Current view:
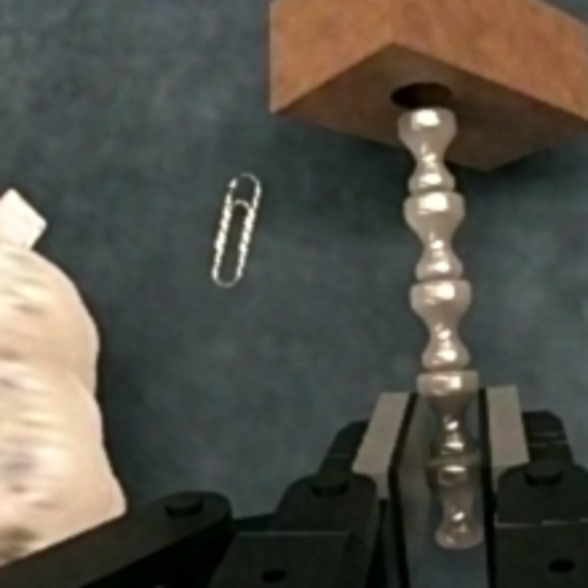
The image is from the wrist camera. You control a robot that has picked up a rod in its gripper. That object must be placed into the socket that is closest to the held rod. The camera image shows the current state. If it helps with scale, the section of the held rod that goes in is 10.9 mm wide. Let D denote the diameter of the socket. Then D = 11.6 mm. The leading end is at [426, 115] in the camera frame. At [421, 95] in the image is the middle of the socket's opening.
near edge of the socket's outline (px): [419, 82]
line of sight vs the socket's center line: 65.0 degrees
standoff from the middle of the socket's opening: 0.0023 m
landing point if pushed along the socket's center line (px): [425, 104]
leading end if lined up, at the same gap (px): [421, 107]
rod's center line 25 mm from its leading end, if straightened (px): [437, 242]
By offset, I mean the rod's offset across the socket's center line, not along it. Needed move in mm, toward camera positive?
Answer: 3.9 mm
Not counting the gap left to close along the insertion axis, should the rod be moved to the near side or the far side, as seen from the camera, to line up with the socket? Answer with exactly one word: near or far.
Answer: near
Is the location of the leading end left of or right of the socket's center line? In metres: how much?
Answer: 0.0006 m right
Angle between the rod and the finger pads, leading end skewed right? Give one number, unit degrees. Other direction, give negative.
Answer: -1.2
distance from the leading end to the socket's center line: 0.0040 m
